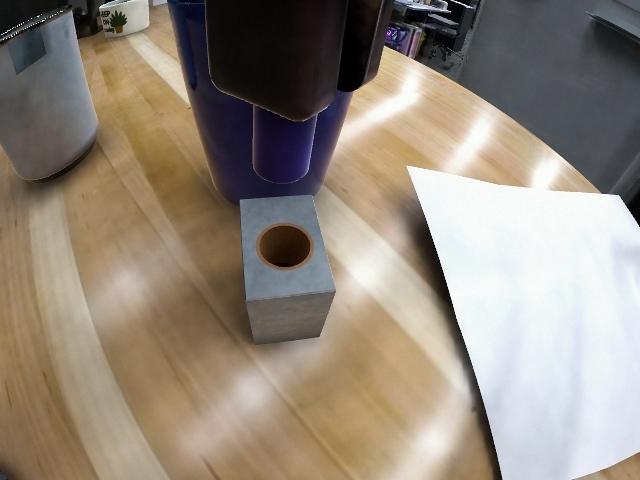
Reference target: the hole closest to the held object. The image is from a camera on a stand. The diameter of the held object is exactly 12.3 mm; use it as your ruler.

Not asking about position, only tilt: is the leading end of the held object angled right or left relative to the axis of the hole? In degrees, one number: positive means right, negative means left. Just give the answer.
-1
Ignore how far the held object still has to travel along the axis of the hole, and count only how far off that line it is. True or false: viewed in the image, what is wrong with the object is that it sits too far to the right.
False
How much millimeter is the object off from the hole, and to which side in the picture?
1.9 mm to the left
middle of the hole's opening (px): [284, 245]
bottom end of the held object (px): [280, 166]
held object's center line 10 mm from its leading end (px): [283, 128]
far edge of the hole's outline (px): [285, 225]
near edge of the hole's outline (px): [284, 267]
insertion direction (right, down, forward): [-0.12, 0.60, 0.79]
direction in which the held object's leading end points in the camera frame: [-0.15, 0.60, 0.78]
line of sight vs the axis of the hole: 36°
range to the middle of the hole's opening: 9.0 cm
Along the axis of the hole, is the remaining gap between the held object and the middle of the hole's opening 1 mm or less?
no
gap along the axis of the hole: 28.7 mm
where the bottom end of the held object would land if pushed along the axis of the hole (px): [278, 243]
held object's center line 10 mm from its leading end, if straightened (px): [282, 128]
